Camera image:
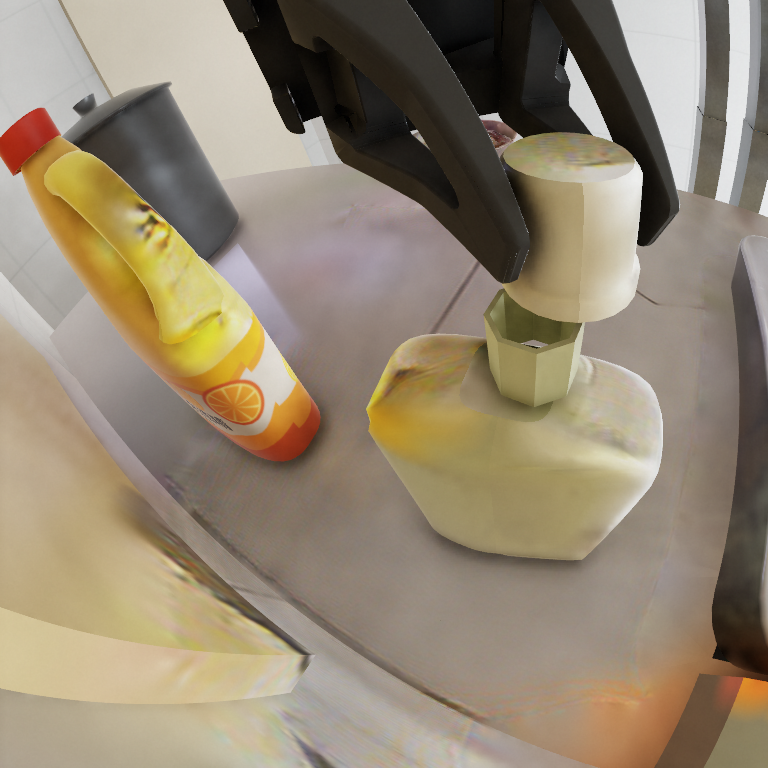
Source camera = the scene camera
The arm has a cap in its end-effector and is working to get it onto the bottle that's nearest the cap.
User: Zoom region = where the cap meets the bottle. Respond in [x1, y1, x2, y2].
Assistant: [470, 120, 750, 400]
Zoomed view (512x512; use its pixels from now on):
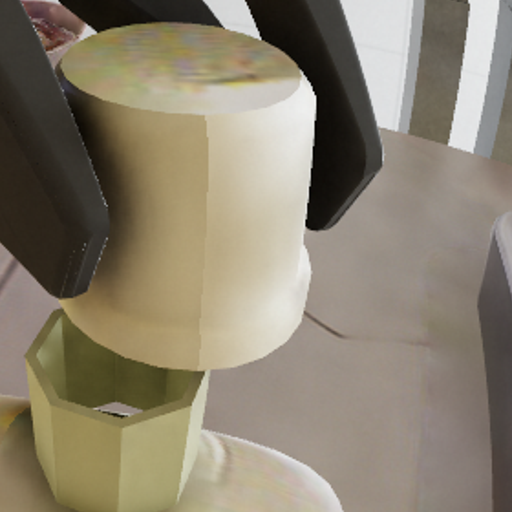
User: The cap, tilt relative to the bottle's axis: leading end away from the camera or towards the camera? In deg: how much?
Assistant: 0.9° away
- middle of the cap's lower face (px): [180, 276]
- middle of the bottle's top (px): [118, 354]
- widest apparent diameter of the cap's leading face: 253 px
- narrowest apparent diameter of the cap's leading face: 164 px
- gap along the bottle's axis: 1.27 cm
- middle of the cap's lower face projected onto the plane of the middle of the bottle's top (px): [175, 354]
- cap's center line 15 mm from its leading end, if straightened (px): [183, 163]
